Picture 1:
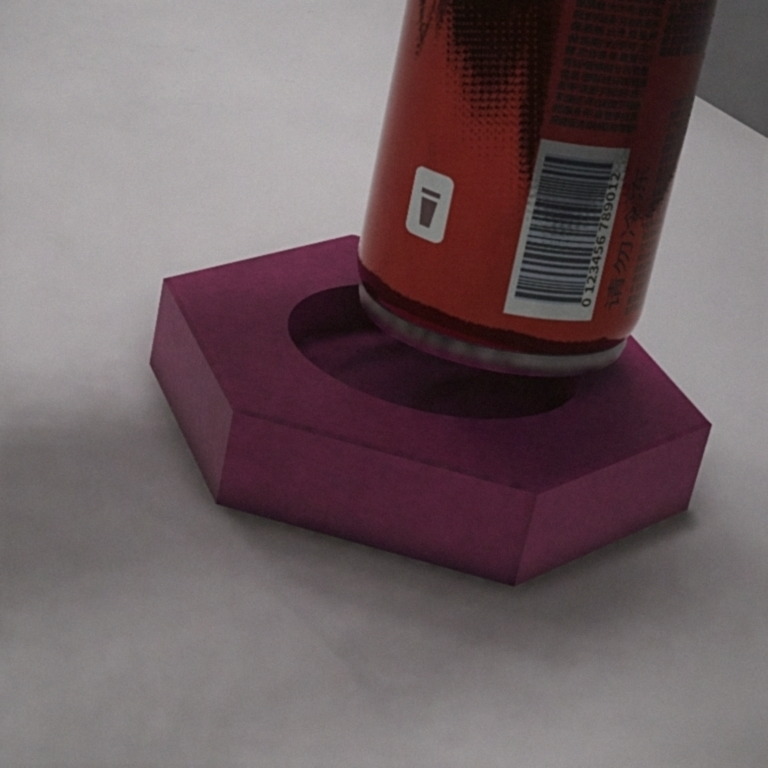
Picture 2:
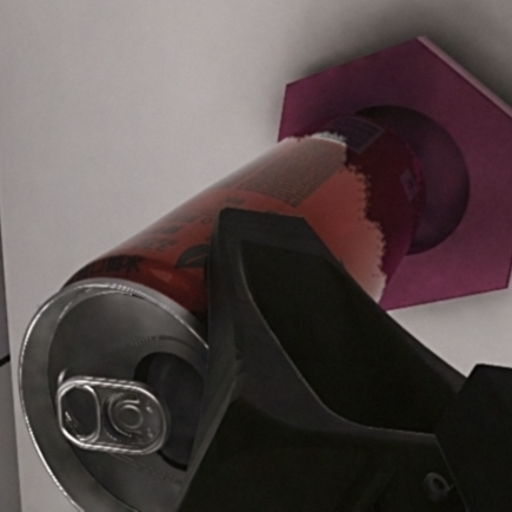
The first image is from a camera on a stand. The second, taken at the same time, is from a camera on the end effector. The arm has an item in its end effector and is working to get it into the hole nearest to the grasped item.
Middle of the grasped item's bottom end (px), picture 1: (489, 326)
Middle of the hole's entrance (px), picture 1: (434, 347)
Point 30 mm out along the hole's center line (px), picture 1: (466, 207)
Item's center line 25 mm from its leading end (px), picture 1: (515, 206)
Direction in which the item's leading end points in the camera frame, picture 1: [-0.18, 0.92, 0.35]
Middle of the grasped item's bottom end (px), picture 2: (357, 181)
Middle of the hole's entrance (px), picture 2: (390, 180)
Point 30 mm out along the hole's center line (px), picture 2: (371, 201)
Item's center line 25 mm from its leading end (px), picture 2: (336, 202)
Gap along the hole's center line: 0.41 cm
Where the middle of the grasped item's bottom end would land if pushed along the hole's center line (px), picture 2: (359, 178)
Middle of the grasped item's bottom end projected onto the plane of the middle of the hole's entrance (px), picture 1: (485, 344)

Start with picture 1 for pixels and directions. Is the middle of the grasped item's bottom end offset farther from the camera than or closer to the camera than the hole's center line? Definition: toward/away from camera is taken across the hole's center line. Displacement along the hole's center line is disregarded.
Farther

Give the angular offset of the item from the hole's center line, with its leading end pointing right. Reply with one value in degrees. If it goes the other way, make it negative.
1.0

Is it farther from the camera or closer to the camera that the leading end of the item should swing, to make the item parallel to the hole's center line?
Farther

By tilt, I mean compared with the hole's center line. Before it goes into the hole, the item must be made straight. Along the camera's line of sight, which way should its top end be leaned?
Toward the camera

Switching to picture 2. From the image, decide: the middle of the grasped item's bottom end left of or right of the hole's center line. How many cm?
1.20 cm left

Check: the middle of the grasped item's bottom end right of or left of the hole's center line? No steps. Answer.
Left
